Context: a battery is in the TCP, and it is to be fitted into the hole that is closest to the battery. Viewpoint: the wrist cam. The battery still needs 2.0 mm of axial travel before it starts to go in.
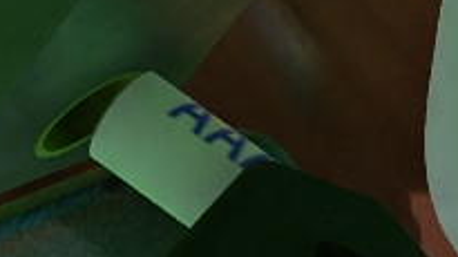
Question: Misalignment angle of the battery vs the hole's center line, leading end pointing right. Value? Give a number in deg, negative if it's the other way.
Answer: -16

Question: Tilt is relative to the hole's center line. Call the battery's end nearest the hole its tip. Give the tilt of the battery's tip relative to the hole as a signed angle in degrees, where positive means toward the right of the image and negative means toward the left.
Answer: -16°

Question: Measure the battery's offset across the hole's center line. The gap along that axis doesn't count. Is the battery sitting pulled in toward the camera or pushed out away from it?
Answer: Pulled in toward the camera, 2 mm.

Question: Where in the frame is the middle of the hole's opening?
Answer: (91, 114)

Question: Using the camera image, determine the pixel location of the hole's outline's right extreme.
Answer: (137, 80)

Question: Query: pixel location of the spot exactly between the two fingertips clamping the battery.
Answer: (286, 235)

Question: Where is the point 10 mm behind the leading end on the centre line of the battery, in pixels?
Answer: (199, 169)

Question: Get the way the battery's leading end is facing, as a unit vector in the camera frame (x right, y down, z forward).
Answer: [-0.81, -0.58, 0.11]

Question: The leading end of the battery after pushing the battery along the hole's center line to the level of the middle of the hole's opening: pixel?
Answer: (106, 95)
